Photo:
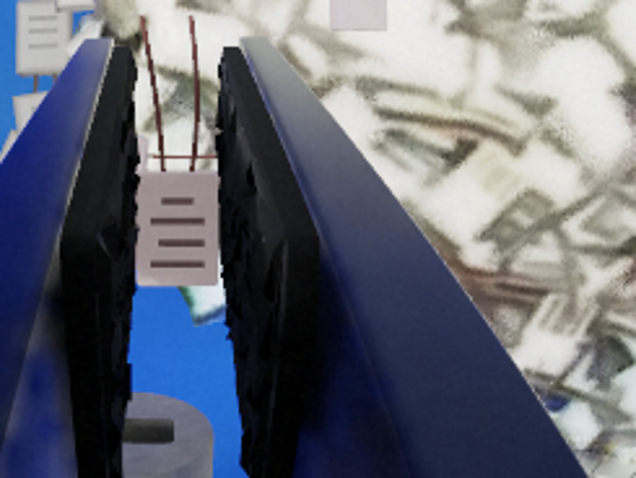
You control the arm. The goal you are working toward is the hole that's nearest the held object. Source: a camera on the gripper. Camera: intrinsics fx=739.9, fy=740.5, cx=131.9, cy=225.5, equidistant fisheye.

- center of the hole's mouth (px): (127, 430)
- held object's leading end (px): (177, 282)
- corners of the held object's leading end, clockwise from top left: (138, 276), (217, 277), (218, 288), (136, 287)
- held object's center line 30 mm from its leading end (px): (176, 49)
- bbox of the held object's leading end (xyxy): [136, 276, 218, 288]
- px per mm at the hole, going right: 7.2
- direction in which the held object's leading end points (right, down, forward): [0.02, 0.97, 0.23]
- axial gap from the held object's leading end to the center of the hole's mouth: 21.0 mm
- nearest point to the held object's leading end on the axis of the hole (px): (125, 288)
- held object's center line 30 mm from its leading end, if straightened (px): (177, 49)
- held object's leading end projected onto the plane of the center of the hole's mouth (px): (176, 422)
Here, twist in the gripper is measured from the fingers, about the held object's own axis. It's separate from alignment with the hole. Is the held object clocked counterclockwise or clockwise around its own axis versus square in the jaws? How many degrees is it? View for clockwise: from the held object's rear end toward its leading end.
clockwise, 2 deg
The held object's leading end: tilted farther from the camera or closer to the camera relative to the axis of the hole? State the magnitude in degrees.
closer, 1 deg
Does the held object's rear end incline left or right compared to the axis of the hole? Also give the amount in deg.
0 deg
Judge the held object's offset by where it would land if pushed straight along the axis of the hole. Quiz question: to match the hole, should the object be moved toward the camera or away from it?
Toward it
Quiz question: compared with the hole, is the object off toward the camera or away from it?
Away from it
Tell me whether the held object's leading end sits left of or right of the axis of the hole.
right
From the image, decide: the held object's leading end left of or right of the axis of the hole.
right
